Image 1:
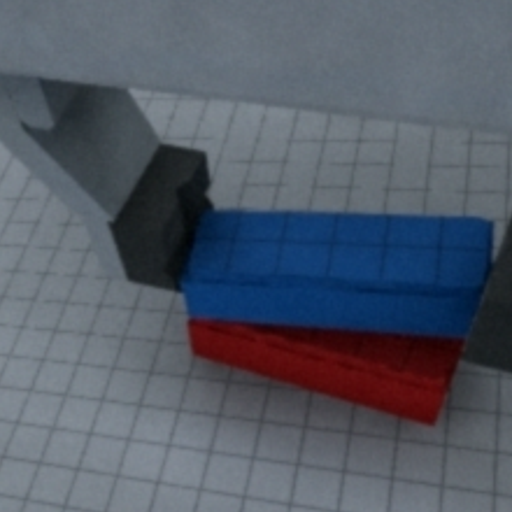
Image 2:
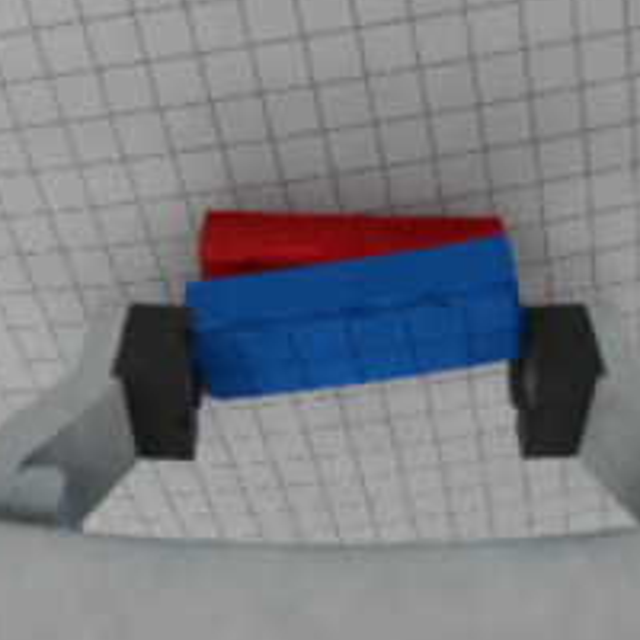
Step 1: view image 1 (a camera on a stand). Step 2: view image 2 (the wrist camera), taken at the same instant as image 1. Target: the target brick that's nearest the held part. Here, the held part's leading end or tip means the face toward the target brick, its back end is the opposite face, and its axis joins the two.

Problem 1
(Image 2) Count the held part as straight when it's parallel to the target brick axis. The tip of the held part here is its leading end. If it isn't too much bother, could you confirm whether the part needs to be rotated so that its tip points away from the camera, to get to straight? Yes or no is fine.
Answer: Yes
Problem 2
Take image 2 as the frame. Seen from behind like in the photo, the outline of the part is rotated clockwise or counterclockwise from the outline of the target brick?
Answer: counterclockwise
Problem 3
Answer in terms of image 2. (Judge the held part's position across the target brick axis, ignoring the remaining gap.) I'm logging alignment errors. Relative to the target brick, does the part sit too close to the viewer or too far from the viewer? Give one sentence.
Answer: It sits too close to the viewer.
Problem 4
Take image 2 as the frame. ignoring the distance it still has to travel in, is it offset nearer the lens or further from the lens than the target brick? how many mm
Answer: nearer the lens, 3 mm
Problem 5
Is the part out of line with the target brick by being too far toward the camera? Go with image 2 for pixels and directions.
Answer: Yes
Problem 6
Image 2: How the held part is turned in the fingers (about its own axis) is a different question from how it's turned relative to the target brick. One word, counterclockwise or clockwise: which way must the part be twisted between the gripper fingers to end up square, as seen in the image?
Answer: clockwise
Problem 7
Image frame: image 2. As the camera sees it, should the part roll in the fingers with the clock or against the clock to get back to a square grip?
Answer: with the clock
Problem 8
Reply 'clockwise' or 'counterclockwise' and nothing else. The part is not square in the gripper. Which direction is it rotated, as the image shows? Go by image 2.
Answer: counterclockwise
